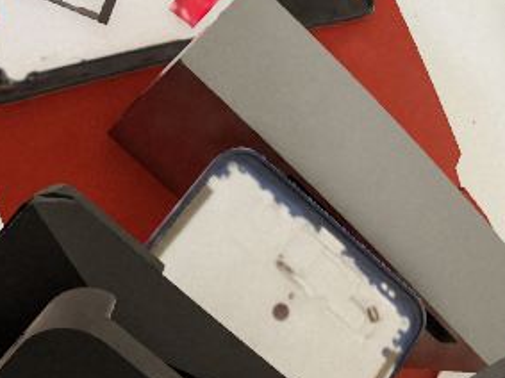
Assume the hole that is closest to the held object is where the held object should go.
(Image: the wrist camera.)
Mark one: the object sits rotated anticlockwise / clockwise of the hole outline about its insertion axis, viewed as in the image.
anticlockwise
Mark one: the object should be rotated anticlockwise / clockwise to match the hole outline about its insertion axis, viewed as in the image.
clockwise
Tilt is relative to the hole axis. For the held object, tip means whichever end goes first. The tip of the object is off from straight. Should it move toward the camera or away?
away
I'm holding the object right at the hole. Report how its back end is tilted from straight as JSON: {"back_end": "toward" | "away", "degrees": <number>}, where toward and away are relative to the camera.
{"back_end": "away", "degrees": 4}
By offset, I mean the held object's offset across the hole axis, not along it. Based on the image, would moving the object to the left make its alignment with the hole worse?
Yes
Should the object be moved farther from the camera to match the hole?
Yes
